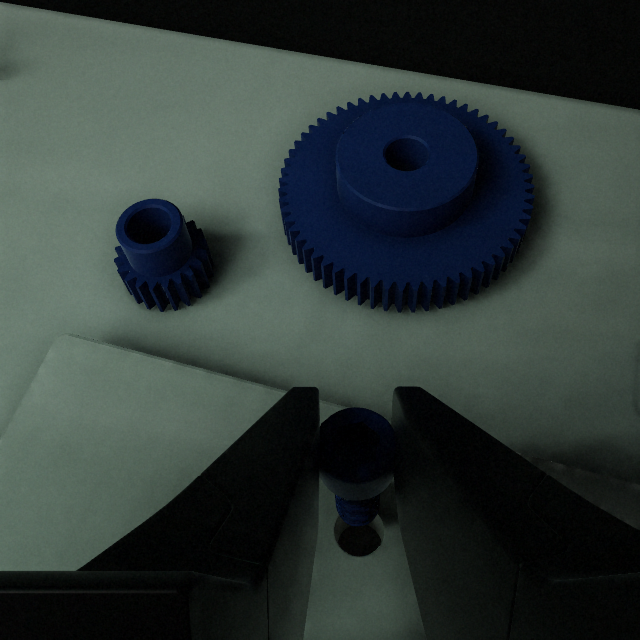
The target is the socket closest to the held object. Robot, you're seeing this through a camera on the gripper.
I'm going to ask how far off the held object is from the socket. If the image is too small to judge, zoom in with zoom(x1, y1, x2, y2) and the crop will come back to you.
zoom(270, 420, 430, 580)
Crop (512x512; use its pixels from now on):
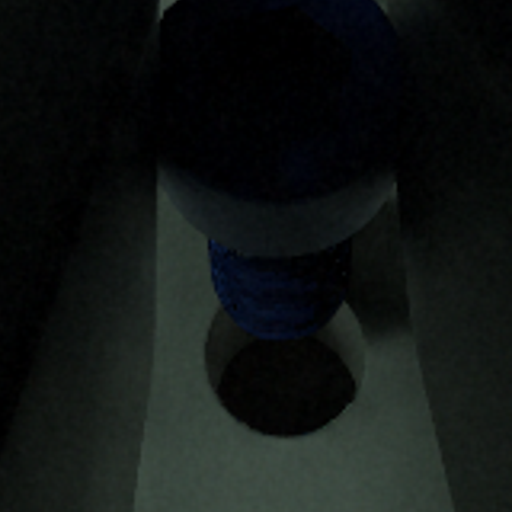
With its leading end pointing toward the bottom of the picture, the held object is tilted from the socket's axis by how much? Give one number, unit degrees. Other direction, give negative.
4
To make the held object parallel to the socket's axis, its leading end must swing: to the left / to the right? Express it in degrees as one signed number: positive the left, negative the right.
0
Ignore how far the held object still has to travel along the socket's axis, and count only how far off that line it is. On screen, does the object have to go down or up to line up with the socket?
Down
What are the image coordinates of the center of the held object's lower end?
(280, 271)
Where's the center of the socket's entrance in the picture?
(285, 353)
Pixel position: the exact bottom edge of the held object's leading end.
(282, 341)
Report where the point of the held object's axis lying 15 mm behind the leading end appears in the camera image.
(278, 175)
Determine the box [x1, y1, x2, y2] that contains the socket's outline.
[207, 275, 363, 434]
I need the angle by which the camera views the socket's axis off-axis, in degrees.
13
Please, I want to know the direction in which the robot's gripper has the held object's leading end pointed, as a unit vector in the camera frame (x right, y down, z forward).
[0.05, 0.55, 0.84]
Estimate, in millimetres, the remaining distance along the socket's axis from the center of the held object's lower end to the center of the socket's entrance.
Unclear from nearly end-on: probably 0 to 10 mm. A look from the side would help.
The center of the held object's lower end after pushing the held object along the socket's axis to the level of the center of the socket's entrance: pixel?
(281, 289)
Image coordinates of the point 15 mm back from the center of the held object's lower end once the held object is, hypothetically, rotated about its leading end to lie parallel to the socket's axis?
(277, 194)
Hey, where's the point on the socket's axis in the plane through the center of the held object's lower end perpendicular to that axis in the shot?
(284, 337)
